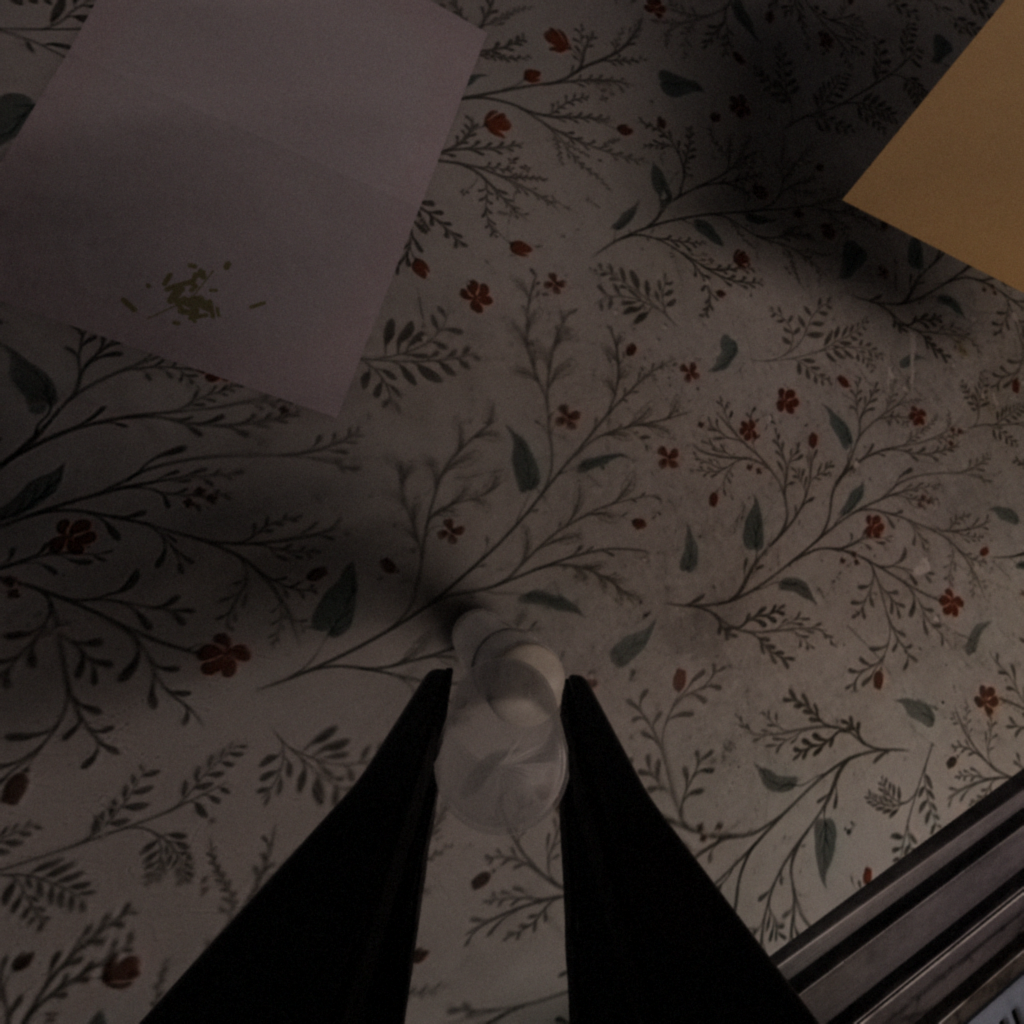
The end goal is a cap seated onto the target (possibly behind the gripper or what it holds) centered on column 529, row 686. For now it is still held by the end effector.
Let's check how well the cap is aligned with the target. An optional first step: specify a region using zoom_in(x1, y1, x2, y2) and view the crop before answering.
zoom_in(370, 600, 610, 840)
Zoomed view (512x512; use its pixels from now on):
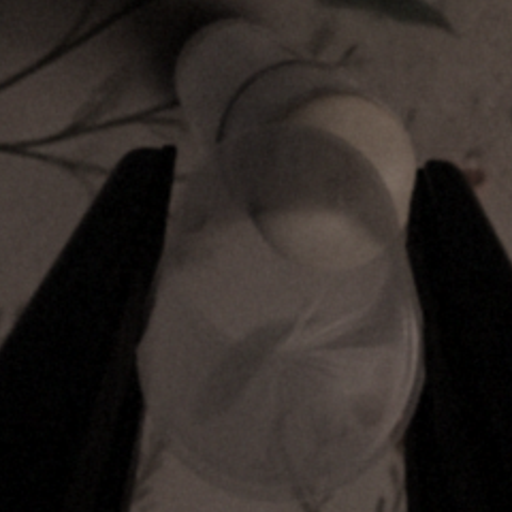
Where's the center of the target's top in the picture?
[340, 185]
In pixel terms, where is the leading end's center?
[284, 239]
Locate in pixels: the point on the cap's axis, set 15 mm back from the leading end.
[283, 301]
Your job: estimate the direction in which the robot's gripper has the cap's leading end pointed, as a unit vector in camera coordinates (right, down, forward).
[-0.01, 0.05, 1.00]
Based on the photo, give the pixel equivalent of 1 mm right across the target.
7.5
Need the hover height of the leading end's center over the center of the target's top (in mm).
12.5 mm
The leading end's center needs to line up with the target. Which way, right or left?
Right
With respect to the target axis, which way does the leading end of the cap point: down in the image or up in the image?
Up
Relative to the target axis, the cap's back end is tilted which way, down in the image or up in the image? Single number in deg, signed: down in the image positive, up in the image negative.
+4
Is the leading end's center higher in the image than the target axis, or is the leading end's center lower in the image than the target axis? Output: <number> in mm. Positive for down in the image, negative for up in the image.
+2.0
